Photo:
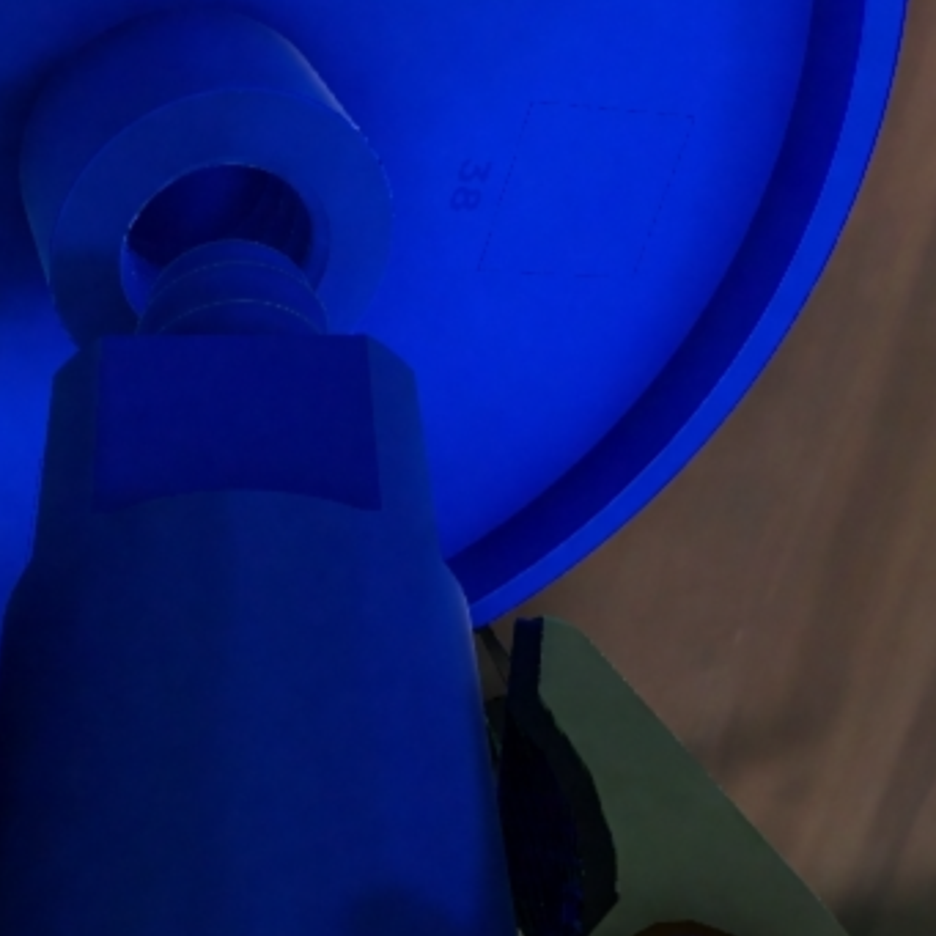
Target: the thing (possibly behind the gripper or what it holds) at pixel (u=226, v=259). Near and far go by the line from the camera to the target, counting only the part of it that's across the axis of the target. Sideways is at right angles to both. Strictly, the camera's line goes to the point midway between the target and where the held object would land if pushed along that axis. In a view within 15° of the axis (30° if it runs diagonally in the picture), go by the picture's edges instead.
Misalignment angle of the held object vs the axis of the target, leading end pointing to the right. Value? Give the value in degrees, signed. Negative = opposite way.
16

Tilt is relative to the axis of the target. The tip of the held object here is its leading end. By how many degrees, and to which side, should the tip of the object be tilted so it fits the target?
16° to the left

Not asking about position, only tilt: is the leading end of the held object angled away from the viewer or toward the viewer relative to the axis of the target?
Toward

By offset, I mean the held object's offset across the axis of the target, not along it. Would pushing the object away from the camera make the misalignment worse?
No

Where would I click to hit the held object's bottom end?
x=232, y=292

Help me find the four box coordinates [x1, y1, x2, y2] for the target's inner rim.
[122, 161, 327, 348]

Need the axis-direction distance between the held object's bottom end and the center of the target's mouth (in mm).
11 mm

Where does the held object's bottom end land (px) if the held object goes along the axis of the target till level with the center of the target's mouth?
x=210, y=246

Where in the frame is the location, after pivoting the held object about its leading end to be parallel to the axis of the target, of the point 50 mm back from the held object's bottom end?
x=372, y=575
